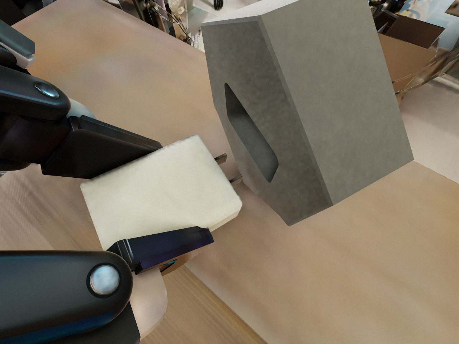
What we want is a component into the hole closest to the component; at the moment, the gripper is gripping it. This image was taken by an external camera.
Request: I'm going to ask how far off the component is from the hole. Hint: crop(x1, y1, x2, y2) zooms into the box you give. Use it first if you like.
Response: crop(80, 10, 320, 250)
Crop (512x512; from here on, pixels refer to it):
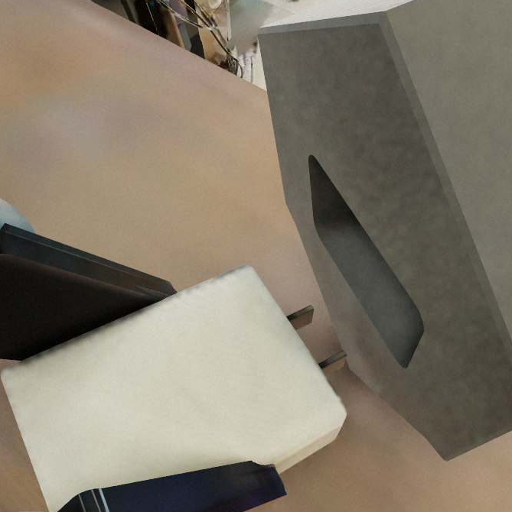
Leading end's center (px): (327, 335)
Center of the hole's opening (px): (358, 265)
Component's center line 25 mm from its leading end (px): (223, 390)
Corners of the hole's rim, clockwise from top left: (307, 145), (428, 323), (404, 373), (314, 230)
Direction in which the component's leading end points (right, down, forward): [0.84, -0.45, 0.31]
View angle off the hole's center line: 73 deg
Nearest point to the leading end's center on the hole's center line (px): (317, 285)
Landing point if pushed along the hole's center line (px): (361, 318)
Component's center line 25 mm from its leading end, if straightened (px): (222, 387)

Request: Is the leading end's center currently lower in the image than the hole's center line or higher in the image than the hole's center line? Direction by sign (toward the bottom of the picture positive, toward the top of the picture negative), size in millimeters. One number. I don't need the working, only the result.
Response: 9.8

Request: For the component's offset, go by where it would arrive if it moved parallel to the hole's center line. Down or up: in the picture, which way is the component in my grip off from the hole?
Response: down

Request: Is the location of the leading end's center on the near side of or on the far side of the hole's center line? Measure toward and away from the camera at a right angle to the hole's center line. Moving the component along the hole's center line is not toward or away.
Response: Far side

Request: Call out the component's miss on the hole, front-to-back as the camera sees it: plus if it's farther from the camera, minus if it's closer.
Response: +14.6 mm

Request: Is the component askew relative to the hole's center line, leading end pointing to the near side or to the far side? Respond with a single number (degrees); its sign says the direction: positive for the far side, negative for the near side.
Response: 11

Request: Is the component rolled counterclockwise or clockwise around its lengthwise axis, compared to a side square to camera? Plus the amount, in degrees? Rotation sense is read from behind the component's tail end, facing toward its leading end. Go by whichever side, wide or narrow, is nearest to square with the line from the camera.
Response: 21 deg counterclockwise

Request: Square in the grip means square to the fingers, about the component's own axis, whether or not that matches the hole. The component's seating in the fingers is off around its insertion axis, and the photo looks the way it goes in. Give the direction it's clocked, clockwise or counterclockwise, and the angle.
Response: clockwise, 2°

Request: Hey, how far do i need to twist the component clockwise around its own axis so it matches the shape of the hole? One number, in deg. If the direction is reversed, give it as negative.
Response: 1
